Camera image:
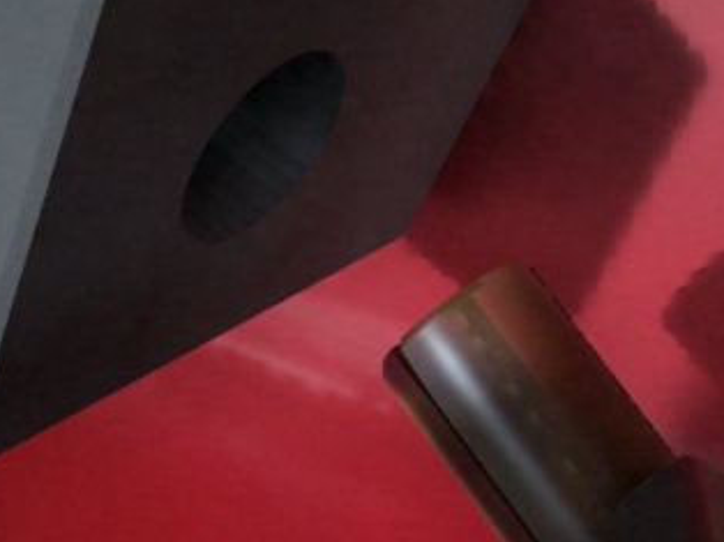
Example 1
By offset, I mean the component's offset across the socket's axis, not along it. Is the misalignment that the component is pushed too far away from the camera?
Yes
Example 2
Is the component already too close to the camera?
No
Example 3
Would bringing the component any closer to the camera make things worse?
No
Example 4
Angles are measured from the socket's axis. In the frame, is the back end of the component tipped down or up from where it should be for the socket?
down
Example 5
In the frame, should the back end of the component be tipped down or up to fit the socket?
up
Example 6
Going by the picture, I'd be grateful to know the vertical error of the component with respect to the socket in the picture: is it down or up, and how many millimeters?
Down, 0.8 mm
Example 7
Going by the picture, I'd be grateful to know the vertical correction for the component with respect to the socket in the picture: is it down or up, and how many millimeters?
Up, 0.8 mm
